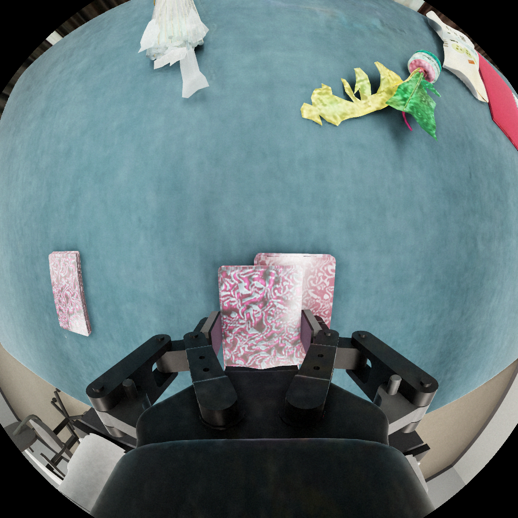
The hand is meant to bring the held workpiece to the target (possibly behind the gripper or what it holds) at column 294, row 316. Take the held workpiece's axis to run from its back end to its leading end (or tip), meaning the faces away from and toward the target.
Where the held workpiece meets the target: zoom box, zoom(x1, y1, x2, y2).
zoom(160, 250, 410, 500)
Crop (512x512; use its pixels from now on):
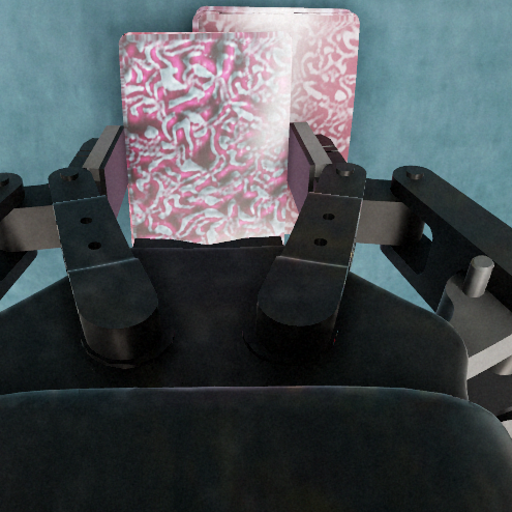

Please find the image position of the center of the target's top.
(275, 135)

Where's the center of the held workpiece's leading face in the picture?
(206, 157)

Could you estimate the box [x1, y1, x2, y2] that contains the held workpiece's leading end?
[121, 32, 292, 255]

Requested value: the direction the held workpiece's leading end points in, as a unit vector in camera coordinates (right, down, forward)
[0.01, -0.09, 1.00]

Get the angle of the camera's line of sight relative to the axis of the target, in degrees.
24°

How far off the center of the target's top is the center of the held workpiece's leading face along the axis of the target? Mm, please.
5 mm

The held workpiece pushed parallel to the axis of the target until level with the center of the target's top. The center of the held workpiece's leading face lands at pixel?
(206, 151)

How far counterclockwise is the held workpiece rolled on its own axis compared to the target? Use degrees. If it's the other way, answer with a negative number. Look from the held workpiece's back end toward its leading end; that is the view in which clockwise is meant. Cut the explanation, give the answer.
1

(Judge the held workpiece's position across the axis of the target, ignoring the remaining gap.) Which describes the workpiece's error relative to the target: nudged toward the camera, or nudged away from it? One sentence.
It's nudged away from the camera.

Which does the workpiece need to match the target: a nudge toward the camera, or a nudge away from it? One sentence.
It needs a nudge toward the camera.

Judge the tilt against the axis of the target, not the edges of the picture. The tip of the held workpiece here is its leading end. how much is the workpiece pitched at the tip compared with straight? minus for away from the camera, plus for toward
-2°

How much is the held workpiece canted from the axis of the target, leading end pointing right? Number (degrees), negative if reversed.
-1

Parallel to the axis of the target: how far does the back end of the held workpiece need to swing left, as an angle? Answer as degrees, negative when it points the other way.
1

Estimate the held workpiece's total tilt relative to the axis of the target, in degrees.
2°
